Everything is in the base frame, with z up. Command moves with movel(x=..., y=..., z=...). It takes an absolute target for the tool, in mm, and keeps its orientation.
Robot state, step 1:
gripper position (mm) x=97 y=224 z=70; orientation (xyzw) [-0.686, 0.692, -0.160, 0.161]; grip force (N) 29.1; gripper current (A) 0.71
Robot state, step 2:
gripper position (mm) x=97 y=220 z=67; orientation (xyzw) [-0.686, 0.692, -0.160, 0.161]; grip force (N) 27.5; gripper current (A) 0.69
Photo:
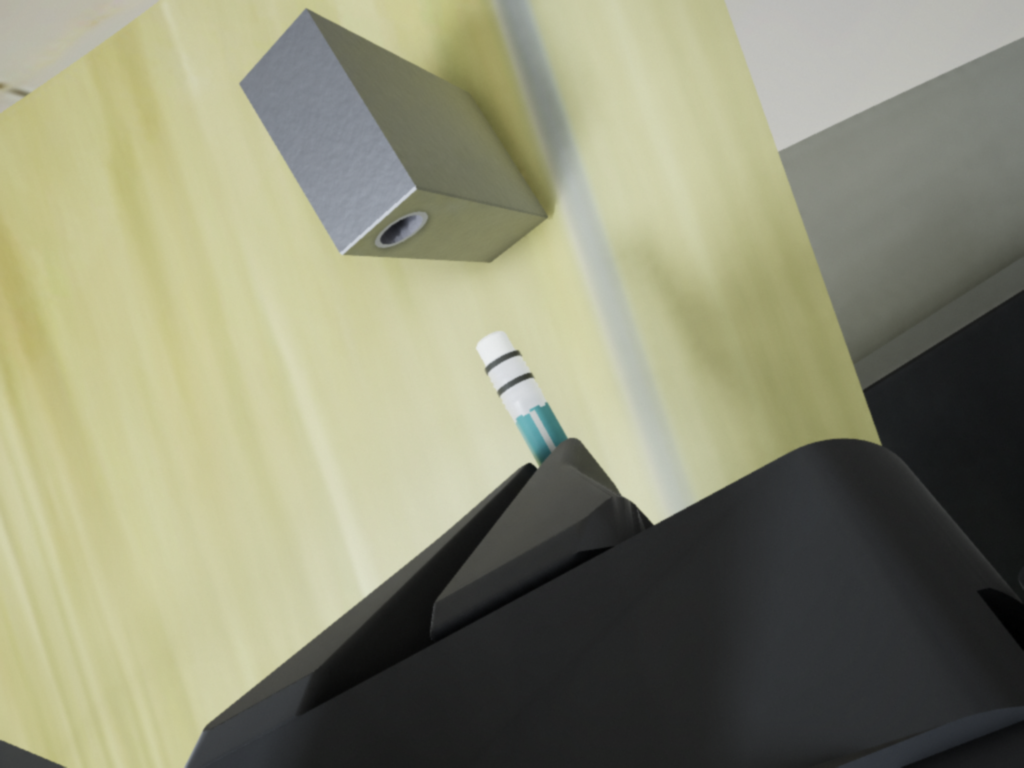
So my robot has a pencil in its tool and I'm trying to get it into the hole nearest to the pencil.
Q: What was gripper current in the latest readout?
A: 0.69 A

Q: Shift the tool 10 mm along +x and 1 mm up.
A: movel(x=107, y=220, z=68)
